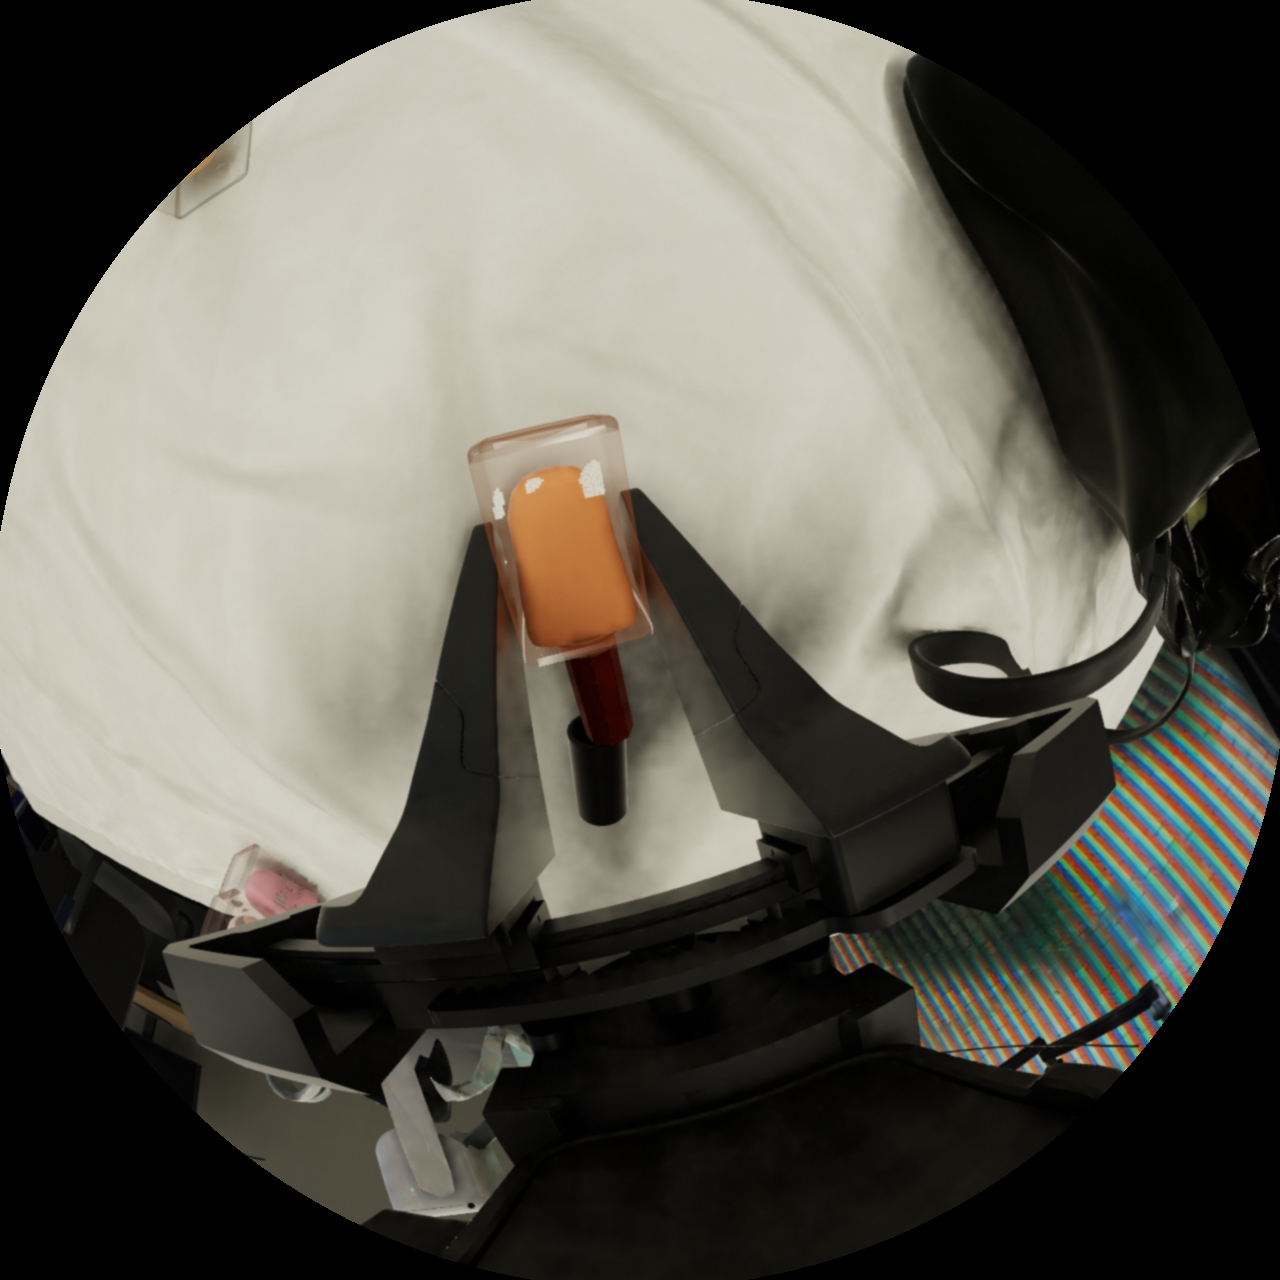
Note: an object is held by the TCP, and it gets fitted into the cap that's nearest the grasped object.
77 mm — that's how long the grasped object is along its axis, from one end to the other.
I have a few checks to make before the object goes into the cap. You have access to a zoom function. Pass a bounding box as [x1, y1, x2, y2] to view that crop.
[490, 560, 790, 860]
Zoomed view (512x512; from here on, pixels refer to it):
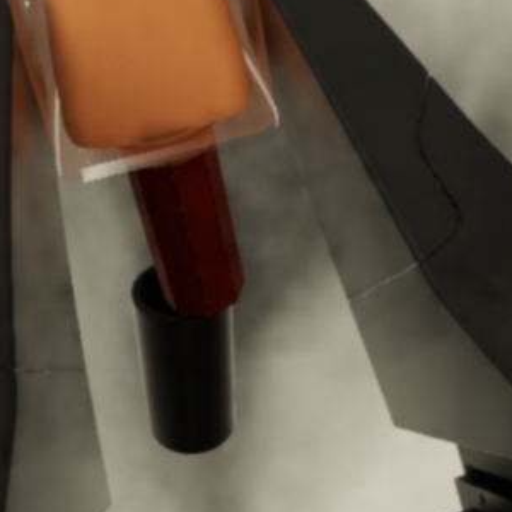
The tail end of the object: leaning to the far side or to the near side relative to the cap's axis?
near side
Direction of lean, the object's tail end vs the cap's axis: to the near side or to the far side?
near side
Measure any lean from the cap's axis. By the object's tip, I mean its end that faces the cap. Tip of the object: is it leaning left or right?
Right.
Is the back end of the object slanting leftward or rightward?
It slants leftward.
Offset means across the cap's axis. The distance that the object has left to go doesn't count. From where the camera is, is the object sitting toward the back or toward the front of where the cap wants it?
front
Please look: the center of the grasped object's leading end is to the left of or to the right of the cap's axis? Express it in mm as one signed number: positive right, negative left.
+3.7
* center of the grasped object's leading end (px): (204, 289)
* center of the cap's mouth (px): (181, 287)
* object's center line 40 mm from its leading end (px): (146, 57)
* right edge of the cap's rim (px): (224, 285)
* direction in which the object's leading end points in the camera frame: [0.15, 0.84, 0.51]
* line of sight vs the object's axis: 49°
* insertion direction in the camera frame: [0.00, 0.88, 0.47]
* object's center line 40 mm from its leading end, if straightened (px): (194, 47)
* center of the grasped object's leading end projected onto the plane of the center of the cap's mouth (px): (205, 313)
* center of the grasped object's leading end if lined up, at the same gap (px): (179, 263)
